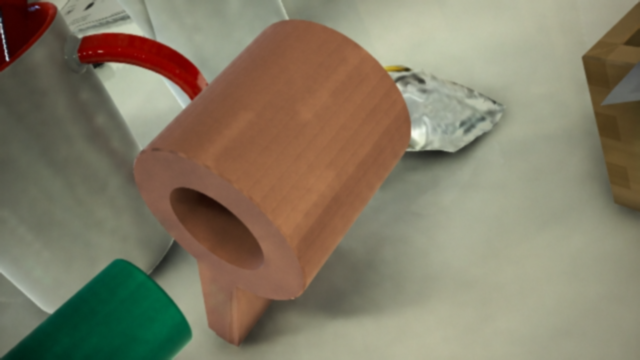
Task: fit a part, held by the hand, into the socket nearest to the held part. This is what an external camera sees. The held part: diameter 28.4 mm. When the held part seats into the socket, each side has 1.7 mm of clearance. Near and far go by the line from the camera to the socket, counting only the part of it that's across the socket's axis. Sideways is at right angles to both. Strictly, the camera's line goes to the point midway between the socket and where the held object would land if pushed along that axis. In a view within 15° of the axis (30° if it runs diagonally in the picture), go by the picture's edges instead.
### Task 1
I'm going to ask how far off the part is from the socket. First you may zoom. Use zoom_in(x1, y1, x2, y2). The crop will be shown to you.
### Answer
zoom_in(0, 50, 310, 360)
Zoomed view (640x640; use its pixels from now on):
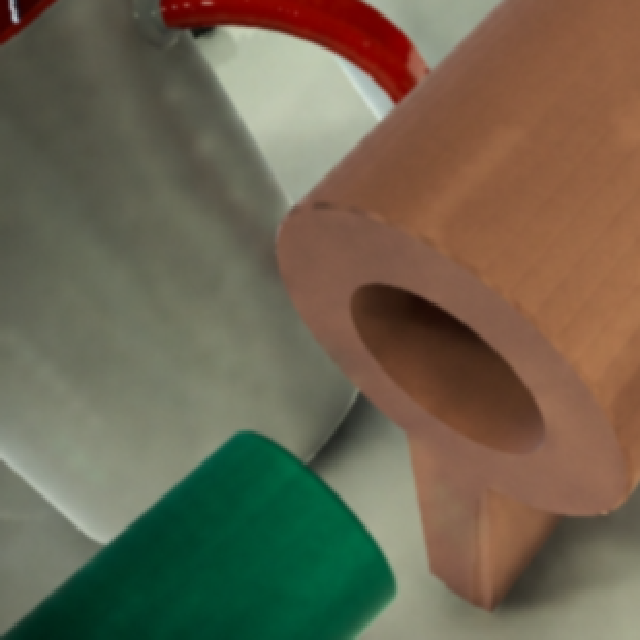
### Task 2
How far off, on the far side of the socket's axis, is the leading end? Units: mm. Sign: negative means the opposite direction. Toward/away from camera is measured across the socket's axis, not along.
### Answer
-0.3
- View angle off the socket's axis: 68°
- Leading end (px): [319, 513]
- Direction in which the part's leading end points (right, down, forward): [0.63, -0.61, 0.48]
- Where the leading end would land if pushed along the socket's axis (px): [444, 369]
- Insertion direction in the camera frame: [0.54, -0.68, 0.50]
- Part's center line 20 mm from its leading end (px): [192, 632]
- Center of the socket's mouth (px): [446, 371]
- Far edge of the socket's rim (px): [418, 404]
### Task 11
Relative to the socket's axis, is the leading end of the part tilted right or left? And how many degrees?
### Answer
Right, 7°
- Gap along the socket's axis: 25.1 mm
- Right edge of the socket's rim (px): [538, 449]
